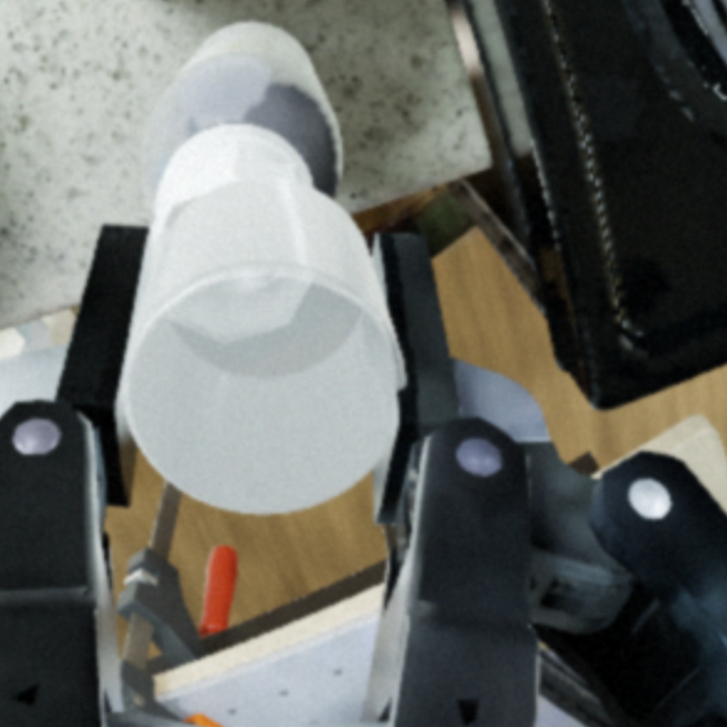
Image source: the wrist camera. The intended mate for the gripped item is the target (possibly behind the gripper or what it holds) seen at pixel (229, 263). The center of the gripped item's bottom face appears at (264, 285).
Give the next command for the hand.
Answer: Swing the gripped item's rear end 3 degrees farther from the camera, pivoting on its leading end. Move the gripped item 6.0 mm left. Then slide it straight on.
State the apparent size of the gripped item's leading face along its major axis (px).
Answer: 218 px
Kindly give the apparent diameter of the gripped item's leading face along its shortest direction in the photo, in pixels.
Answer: 205 px
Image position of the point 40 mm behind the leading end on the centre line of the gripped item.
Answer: (262, 398)
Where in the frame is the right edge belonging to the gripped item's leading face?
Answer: (372, 292)
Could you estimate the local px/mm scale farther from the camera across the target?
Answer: 5.6
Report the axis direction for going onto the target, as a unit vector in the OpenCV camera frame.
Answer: [0.07, -0.33, 0.94]
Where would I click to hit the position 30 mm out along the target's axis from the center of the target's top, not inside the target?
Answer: (218, 344)
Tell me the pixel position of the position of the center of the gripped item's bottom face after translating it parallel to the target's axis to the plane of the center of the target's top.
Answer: (264, 275)
